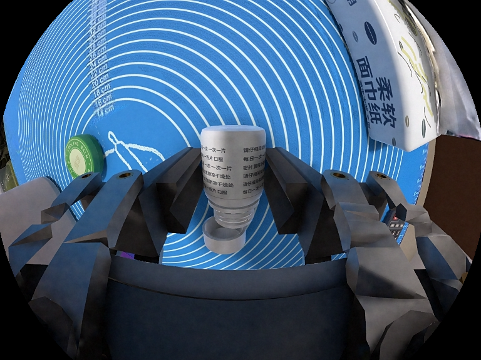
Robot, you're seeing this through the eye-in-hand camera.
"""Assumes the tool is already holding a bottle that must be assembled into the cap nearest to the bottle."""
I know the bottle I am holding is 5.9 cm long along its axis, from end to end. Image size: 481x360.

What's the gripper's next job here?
Move the bottle 7.2 mm left and 4.0 mm farther from the camera. Then guide it straight in.
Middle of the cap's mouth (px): x=224, y=225
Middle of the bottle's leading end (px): x=234, y=217
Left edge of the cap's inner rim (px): x=205, y=225
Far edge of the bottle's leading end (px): x=233, y=207
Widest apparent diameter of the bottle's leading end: 37 px
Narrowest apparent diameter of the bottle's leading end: 21 px
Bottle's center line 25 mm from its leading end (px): x=233, y=183
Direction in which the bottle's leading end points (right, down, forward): [-0.01, 0.93, 0.38]
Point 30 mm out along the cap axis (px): x=222, y=188
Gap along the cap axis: 10.1 mm
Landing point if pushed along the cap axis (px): x=234, y=228
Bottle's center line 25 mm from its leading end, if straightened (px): x=233, y=183
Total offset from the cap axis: 8.2 mm
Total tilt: 1°
